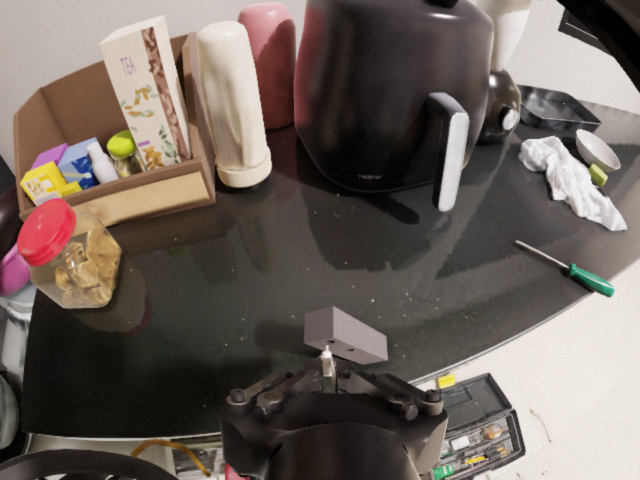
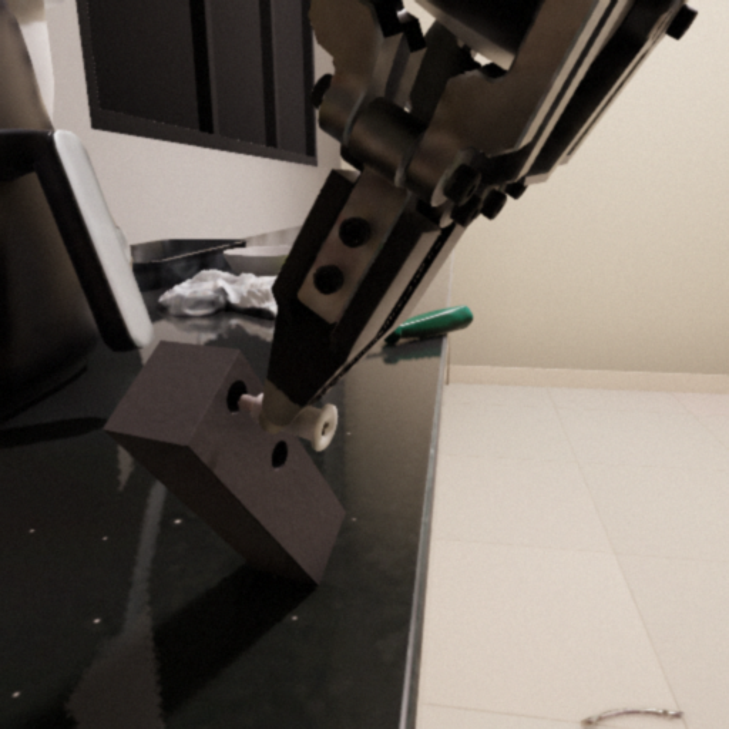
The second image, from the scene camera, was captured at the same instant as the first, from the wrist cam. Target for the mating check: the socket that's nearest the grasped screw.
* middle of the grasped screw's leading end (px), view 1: (326, 345)
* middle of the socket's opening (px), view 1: (329, 341)
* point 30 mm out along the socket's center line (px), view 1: (328, 380)
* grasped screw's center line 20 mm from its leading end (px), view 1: (326, 371)
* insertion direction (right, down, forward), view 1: [0.02, -0.81, 0.59]
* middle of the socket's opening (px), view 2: (237, 397)
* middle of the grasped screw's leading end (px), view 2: (241, 400)
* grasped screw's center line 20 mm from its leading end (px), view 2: (314, 424)
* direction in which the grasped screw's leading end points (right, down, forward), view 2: [-0.90, -0.25, 0.35]
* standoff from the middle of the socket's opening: 2.7 mm
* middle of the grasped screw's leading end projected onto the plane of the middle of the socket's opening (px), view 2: (232, 399)
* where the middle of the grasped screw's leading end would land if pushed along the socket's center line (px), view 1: (326, 341)
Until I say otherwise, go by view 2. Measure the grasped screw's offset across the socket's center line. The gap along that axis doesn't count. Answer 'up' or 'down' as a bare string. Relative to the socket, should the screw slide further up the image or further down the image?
up
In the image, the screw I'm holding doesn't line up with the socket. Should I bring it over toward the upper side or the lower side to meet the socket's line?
upper
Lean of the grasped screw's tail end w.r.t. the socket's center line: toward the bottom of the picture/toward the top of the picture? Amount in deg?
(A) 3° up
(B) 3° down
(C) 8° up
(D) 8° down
D
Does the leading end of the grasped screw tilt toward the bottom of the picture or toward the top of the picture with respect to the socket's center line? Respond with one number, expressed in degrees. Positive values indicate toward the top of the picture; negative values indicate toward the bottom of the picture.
+8
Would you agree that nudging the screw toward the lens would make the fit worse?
Yes
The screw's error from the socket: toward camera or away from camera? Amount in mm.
Toward camera, 2.0 mm.
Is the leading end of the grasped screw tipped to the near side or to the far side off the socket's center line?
near side
